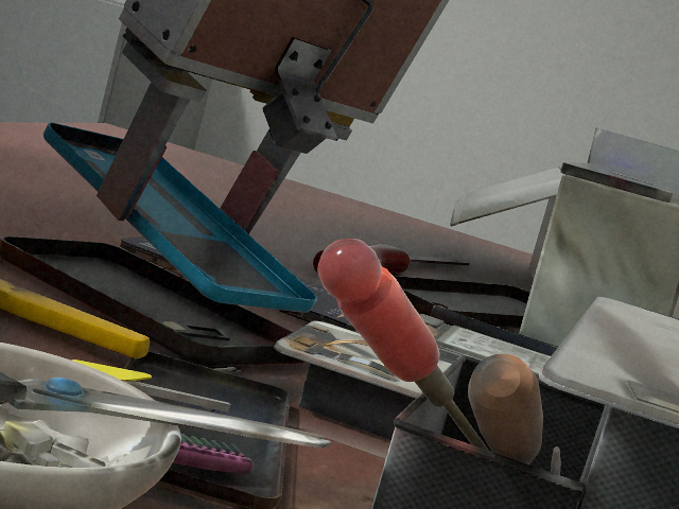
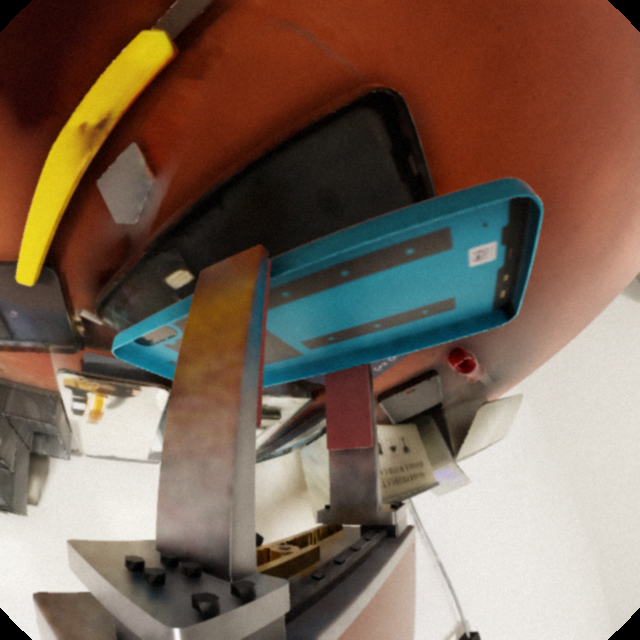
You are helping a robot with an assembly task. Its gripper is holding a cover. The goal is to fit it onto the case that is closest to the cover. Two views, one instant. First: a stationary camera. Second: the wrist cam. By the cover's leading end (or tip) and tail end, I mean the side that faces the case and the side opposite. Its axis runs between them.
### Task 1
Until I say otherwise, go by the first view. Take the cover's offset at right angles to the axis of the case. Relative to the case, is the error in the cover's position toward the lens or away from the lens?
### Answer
Away from the lens
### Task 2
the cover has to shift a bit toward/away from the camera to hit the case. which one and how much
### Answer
toward, 12.7 mm
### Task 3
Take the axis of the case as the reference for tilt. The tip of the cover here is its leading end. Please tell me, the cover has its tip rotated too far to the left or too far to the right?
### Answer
Too far to the left.
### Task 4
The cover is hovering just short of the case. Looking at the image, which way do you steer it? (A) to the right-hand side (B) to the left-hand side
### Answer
B
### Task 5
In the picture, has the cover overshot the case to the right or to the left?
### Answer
It has overshot to the right.
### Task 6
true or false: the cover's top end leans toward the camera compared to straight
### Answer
true
